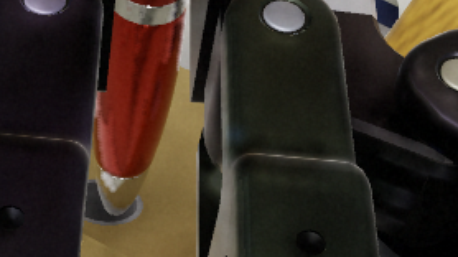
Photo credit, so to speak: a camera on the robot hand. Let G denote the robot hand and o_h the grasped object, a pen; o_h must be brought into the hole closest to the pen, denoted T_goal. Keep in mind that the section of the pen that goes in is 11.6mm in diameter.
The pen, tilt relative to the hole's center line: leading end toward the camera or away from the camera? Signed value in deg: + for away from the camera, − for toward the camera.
20
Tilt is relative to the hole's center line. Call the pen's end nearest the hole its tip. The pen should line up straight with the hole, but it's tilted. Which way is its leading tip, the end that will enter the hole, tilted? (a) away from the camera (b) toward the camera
a
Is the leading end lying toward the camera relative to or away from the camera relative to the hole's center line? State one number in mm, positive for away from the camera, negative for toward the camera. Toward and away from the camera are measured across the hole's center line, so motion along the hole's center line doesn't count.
-3.4
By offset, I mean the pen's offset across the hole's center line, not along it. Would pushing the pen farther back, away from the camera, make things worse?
No
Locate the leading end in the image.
[115, 207]
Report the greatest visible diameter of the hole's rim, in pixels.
68 px
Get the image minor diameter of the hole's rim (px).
39 px
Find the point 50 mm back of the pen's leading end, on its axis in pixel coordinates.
[145, 11]
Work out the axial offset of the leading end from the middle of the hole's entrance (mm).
1.3 mm
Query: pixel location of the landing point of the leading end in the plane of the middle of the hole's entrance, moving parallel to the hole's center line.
[114, 213]
